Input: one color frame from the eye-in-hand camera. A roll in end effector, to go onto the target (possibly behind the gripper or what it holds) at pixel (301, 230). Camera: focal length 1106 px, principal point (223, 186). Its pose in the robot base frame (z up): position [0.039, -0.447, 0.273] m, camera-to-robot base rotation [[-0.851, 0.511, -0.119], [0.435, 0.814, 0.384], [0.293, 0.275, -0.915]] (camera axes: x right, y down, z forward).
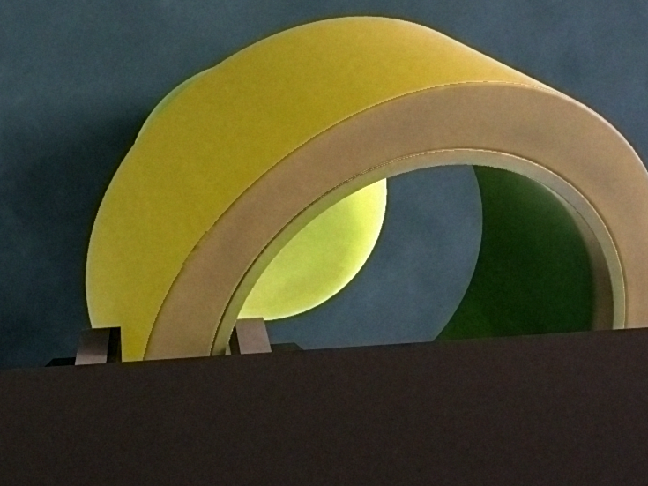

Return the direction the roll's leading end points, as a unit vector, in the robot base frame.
[-0.05, -0.06, -1.00]

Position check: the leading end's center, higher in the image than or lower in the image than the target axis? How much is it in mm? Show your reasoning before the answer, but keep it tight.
Leading end at (324, 251), target at (301, 230)
Gap along the axis ≈ 10.9 mm
Pushed straight on, it lands at (306, 235)
Its miss has a component of 6.1 px down in the image
Scale that way ≈ 4.2 px/mm
Offset = 6.1 / 4.2 = 1.5 mm
=> Lower, 1.5 mm

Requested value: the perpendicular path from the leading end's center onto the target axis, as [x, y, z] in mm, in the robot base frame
[0.5, -1.9, 0.0]

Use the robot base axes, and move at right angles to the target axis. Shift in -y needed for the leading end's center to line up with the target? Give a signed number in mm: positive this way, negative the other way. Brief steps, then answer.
Move right ≈ -1.4 mm, along [-0.89, 0.46, 0.00]
Move down in the image ≈ -1.5 mm, along [0.46, 0.89, 0.00]
y: -1.4 × 0.46 + -1.5 × 0.89 = -2.0 mm
=> 2.0

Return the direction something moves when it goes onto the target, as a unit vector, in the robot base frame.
[0.00, 0.00, -1.00]

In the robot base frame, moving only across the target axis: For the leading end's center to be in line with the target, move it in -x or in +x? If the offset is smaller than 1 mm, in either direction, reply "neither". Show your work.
Move right ≈ -1.4 mm, along [-0.89, 0.46, 0.00]
Move down in the image ≈ -1.5 mm, along [0.46, 0.89, 0.00]
x: -1.4 × -0.89 + -1.5 × 0.46 = 0.6 mm
=> neither

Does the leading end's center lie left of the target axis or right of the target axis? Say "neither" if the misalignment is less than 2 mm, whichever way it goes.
neither

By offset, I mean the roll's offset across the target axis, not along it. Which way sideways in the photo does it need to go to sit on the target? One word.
left

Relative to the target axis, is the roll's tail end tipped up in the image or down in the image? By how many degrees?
Down, 4 deg

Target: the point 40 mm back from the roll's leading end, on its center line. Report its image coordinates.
(403, 339)

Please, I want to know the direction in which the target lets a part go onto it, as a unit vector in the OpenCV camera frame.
[-0.29, -0.28, 0.92]

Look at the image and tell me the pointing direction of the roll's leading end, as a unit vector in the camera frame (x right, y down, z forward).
[-0.28, -0.35, 0.89]

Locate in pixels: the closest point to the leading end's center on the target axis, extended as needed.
(319, 246)
